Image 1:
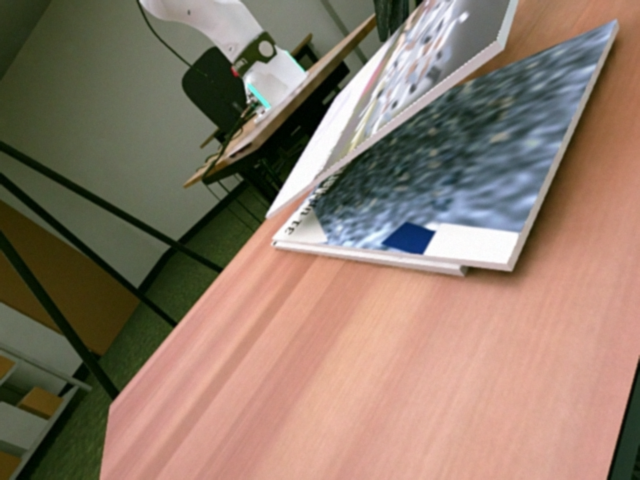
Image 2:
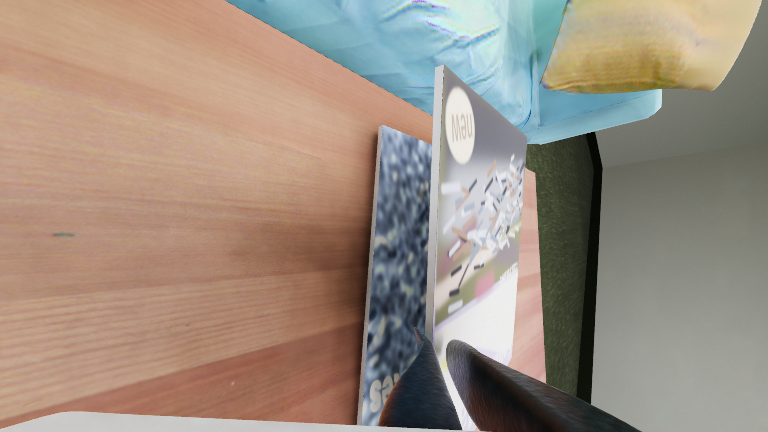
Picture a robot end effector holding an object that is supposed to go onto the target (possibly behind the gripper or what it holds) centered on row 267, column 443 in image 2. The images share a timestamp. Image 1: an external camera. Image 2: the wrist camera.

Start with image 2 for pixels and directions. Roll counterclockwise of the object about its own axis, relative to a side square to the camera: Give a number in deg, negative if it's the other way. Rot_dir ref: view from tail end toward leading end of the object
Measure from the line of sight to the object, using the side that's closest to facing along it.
18
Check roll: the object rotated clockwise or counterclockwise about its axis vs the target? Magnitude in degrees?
Counterclockwise, 10°
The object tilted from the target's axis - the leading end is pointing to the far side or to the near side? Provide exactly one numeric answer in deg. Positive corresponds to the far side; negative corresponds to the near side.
-9
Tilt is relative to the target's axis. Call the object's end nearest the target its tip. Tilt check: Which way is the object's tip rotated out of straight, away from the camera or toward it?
The tip is rotated 9° toward the camera.
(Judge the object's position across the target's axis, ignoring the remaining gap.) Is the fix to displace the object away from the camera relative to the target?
Yes
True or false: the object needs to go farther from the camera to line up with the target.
True
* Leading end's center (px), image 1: [374, 90]
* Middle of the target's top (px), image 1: [398, 157]
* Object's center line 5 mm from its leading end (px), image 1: [370, 86]
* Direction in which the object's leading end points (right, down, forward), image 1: [0.78, 0.53, 0.32]
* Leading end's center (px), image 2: [486, 272]
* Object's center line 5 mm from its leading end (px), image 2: [492, 274]
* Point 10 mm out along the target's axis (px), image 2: [451, 267]
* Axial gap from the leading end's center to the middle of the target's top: 57 mm
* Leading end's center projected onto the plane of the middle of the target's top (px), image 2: [431, 266]
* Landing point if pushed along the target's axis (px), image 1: [410, 142]
